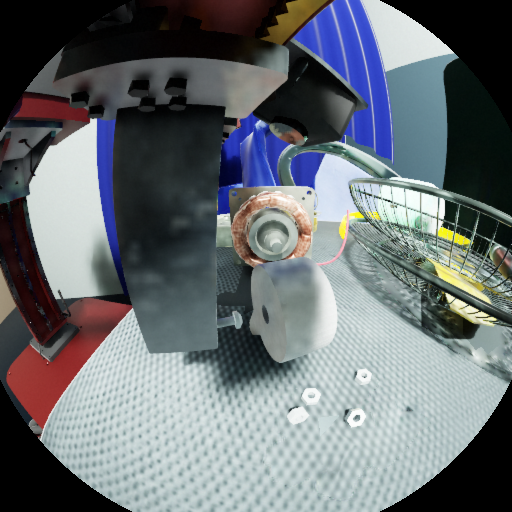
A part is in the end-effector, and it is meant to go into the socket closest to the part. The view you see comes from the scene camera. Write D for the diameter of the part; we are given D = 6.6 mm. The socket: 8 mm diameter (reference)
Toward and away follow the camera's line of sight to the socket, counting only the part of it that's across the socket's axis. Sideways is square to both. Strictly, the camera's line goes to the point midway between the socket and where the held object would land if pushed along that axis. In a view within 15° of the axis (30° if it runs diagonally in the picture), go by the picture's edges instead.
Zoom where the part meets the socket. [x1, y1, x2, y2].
[190, 270, 290, 370]
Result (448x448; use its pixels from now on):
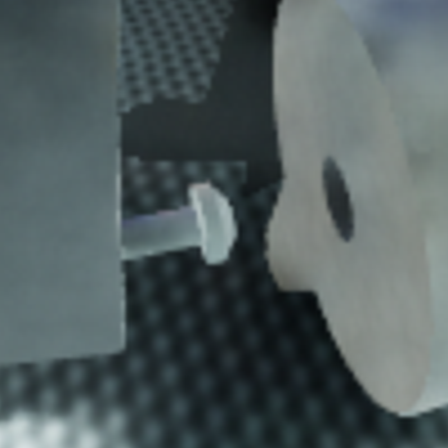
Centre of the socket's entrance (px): (337, 199)
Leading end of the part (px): (230, 218)
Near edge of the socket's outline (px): (349, 196)
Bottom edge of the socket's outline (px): (347, 242)
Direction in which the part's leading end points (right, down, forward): [0.95, -0.15, 0.28]
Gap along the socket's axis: 10.1 mm
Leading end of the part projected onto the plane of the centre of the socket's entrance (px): (345, 193)
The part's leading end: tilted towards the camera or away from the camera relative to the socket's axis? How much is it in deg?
0.3 degrees away
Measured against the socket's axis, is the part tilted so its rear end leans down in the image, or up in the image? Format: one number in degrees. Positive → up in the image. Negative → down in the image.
-0.4
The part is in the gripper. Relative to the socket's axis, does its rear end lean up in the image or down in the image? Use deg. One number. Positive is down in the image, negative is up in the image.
0.4
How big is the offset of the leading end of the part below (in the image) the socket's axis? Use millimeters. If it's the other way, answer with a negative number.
-0.4
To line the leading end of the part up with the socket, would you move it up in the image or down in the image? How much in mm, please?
0.4 mm down
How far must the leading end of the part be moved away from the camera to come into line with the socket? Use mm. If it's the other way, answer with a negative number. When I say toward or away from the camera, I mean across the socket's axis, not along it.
3.0
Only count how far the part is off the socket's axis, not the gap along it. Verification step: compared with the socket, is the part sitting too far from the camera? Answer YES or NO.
NO
